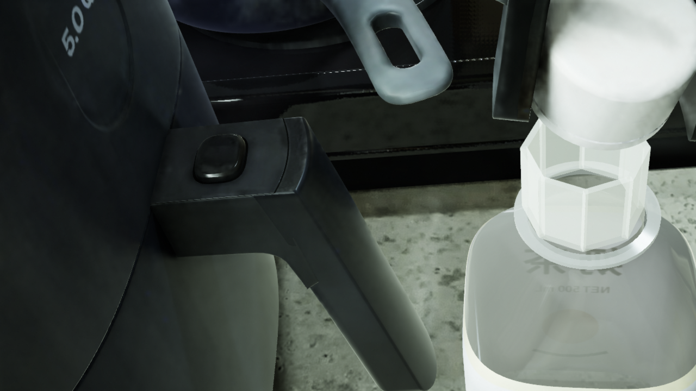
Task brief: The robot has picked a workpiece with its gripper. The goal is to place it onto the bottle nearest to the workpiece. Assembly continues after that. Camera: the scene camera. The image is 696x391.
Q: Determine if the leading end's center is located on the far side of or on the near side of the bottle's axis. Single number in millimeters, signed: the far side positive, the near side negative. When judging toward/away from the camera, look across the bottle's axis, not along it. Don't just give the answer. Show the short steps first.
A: Leading end at (597, 82), bottle at (583, 146)
Gap along the axis ≈ 9.8 mm
Pushed straight on, it lands at (596, 117)
Its miss has a component of 29.8 px to the far side
Scale that way ≈ 3.28 px/mm
Offset = 29.8 / 3.28 = 9.1 mm
=> 9.1

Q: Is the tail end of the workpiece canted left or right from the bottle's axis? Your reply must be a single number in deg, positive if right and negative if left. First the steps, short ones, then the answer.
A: Leading end at (597, 82)
20 mm back along its center line: (620, 33)
If it were straight, that would be at (600, 4)
The difference has a component of 20.7 px right
At about 5.44 px/mm, that's 20.7 / 5.44 = 3.8 mm
Its tail end leans asin(3.8 / 20) = 11° that way, so its leading end points left
=> 11

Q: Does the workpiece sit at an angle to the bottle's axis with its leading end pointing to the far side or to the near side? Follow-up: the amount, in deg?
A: 21° to the far side
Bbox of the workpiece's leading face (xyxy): [522, 17, 674, 152]
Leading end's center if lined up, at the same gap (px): (584, 112)
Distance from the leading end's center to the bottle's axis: 9.4 mm
